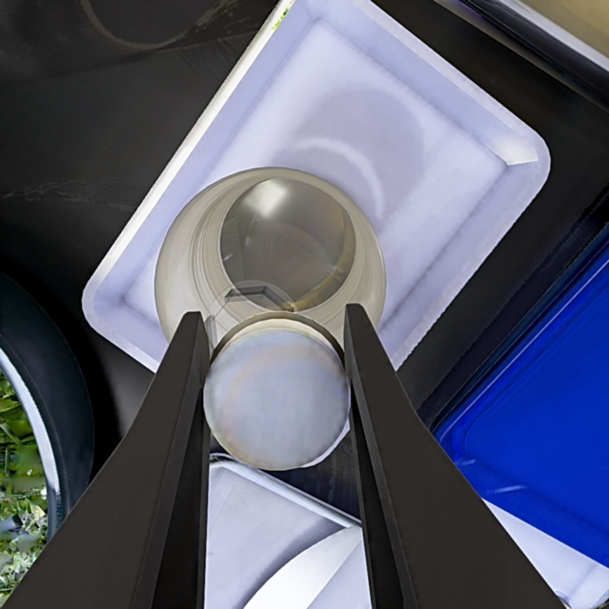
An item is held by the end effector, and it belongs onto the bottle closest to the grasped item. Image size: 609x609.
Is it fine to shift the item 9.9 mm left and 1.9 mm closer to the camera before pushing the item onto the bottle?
Not yet. Tilt the item's back end 6.3° farther from the camera, pivoting on its leading end. Then make that move, and push it straight on.
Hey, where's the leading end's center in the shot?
(278, 382)
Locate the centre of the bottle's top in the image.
(248, 340)
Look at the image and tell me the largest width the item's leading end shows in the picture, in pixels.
144 px
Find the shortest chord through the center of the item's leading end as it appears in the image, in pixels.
140 px
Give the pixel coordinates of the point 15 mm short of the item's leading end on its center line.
(277, 397)
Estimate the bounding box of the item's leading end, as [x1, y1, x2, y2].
[207, 311, 350, 452]
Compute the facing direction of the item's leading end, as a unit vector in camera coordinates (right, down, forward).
[-0.02, -0.07, 1.00]
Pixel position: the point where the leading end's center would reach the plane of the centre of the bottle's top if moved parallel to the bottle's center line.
(283, 357)
